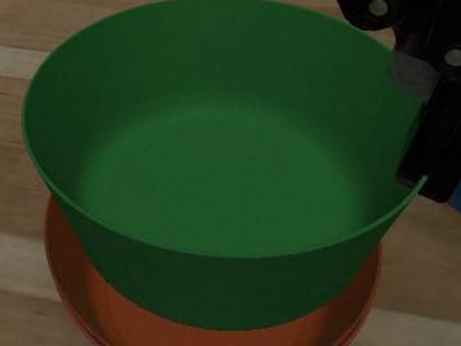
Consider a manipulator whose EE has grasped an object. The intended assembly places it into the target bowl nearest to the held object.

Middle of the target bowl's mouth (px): (207, 213)
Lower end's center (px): (217, 203)
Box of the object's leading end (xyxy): [78, 114, 366, 333]
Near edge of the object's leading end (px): (212, 332)
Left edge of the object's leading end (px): (80, 193)
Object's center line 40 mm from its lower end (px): (219, 112)
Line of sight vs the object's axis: 43°
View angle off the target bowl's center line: 36°
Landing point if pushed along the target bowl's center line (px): (215, 230)
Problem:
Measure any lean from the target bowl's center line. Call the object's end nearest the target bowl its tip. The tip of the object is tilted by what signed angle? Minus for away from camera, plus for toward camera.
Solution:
+6°
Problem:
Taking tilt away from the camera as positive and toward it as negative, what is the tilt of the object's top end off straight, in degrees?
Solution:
+6°
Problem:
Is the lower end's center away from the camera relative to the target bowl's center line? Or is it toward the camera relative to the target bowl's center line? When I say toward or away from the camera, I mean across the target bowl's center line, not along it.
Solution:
Toward
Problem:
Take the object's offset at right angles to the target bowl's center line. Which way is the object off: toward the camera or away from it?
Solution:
Toward the camera, 6.9 mm.
